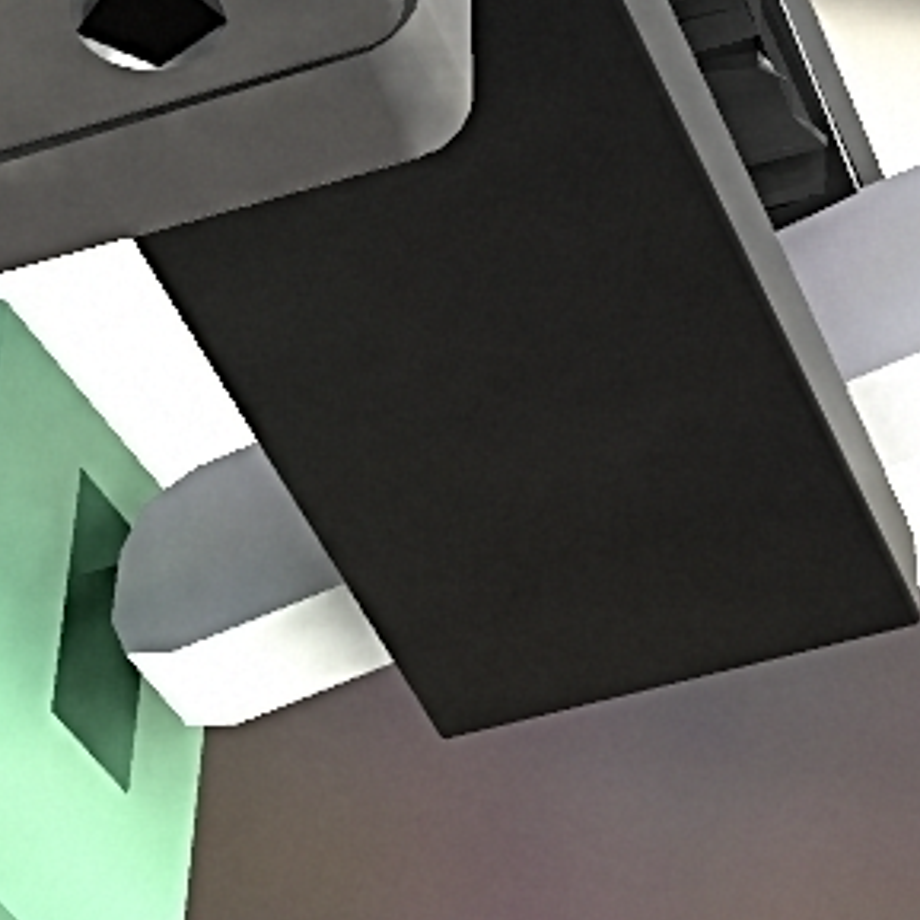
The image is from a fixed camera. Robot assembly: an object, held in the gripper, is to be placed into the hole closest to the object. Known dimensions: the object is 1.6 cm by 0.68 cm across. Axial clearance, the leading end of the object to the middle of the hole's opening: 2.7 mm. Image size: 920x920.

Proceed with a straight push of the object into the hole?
Not yet. Swing the object's rear end 6° down in the image, pivoting on its leading end. Twist it 7° counterclockwise, as seen from its rear end. Then slide it straight in.
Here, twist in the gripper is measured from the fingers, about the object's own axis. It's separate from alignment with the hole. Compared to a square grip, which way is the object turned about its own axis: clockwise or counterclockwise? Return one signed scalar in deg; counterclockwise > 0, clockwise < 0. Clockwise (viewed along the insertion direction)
-6
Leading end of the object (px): (146, 621)
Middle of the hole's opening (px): (104, 630)
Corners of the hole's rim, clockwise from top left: (81, 467), (155, 554), (128, 795), (51, 710)
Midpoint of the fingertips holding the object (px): (663, 445)
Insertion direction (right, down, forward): [-0.89, 0.20, 0.42]
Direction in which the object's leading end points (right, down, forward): [-0.85, 0.31, 0.42]
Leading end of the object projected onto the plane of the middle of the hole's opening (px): (108, 632)
